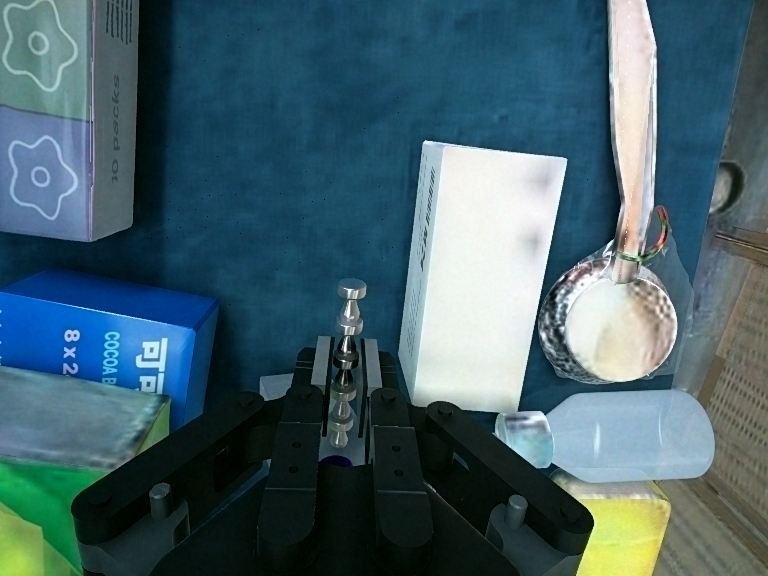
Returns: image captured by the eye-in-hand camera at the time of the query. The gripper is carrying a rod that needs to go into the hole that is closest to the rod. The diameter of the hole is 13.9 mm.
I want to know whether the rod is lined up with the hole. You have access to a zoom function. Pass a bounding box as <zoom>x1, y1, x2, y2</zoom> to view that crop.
<zoom>280, 360, 440, 520</zoom>
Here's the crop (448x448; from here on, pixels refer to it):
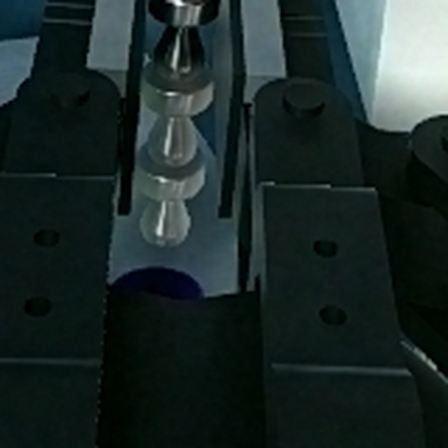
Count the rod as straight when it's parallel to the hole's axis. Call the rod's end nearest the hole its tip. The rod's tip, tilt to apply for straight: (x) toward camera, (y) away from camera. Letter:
x
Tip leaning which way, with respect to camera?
Away from the camera.
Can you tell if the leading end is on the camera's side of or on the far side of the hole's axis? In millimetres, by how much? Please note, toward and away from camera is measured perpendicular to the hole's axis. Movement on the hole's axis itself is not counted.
Far side, 3.7 mm
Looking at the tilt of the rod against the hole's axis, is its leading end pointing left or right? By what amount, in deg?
Left, 1 degree
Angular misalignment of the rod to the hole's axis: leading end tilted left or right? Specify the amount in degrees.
Left, 1 degree
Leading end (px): [164, 235]
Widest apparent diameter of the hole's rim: 88 px
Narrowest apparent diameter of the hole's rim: 54 px
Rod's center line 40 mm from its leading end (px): [182, 23]
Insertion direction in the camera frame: [-0.08, 0.96, 0.28]
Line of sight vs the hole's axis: 54 degrees
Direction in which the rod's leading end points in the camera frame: [-0.10, 0.91, 0.40]
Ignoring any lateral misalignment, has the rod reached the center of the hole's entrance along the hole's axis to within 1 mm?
No
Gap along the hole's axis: 8.4 mm
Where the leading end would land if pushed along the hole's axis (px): [161, 281]
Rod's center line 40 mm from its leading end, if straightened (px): [179, 5]
